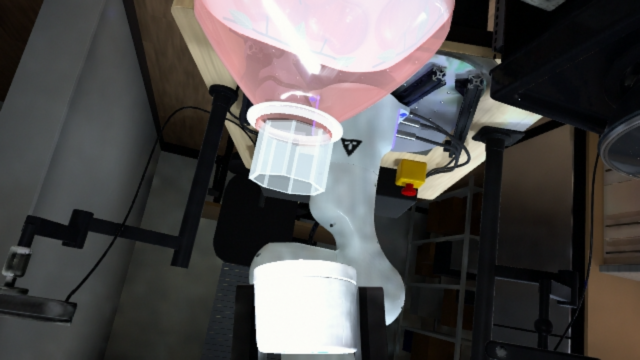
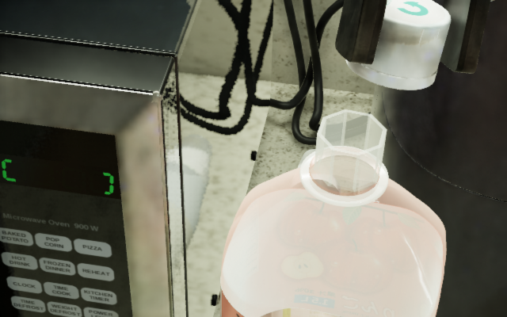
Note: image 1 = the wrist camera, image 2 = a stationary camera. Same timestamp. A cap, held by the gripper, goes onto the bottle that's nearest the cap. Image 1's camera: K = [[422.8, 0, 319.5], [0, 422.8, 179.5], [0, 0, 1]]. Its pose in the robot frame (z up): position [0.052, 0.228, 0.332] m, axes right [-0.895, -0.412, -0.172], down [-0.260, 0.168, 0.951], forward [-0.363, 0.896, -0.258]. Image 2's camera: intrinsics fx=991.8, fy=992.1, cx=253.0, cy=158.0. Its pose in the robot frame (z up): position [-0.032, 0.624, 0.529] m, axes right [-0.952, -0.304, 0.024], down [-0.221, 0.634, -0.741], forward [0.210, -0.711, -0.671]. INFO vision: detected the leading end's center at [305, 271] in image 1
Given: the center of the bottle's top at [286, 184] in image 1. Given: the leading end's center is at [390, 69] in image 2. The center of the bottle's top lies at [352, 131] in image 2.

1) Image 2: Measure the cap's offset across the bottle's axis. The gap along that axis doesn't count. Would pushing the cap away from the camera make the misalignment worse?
Yes
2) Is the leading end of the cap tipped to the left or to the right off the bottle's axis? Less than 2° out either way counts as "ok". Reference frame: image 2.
Left
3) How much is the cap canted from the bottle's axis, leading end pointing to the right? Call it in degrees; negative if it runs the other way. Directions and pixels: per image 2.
-7
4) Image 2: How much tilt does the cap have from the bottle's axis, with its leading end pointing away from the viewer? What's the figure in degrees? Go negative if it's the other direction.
-12
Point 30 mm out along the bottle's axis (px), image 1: [268, 277]
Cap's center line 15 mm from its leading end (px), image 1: [304, 322]
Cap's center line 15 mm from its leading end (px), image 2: [401, 29]
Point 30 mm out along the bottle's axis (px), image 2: [360, 64]
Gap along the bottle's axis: 26.1 mm
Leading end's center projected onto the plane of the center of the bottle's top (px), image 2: [381, 127]
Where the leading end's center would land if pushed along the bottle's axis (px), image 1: [319, 189]
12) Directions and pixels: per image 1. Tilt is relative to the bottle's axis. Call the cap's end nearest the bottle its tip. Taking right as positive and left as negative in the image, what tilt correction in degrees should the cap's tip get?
9°
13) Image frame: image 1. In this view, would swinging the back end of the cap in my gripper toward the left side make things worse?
No
